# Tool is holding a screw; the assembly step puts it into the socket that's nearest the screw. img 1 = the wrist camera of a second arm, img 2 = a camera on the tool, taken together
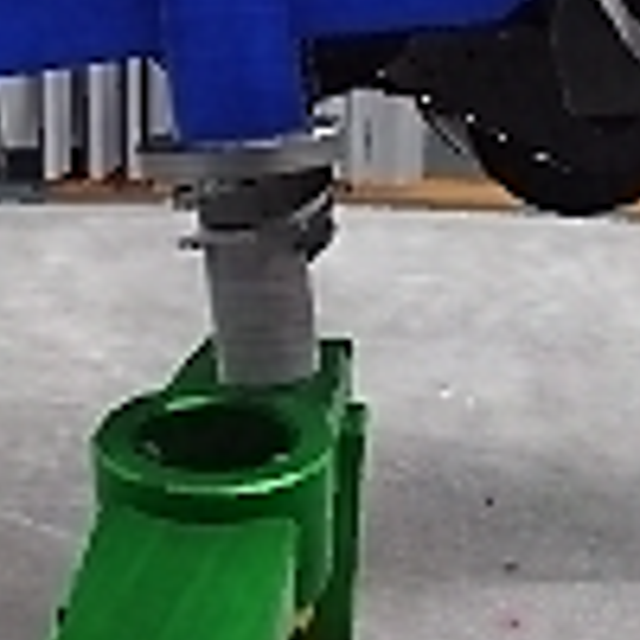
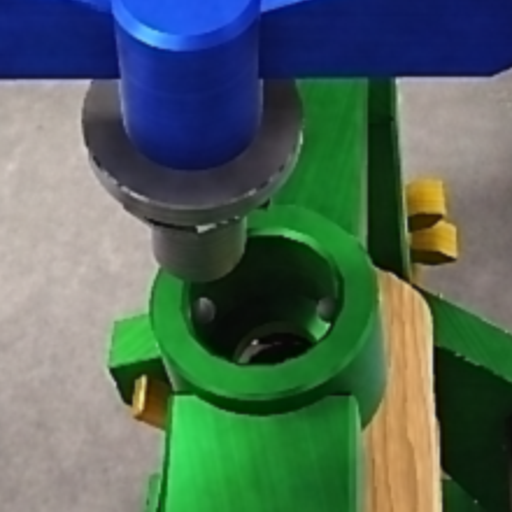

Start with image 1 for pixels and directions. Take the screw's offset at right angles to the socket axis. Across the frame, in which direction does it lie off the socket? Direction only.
right
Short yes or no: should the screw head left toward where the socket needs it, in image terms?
Yes
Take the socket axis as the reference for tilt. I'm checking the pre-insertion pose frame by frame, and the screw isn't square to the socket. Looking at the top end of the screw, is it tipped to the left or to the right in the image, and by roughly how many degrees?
To the left, about 7.7°
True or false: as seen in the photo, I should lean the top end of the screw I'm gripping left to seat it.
False
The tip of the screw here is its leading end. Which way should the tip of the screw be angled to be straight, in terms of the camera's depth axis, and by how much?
Away from the camera, 7.6°
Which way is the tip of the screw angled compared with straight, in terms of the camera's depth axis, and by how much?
Toward the camera, 7.6°
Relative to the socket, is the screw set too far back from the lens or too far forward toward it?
Too far forward toward the lens, 3.1 mm.
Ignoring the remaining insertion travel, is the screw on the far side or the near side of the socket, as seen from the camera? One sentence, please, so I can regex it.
It is on the near side.
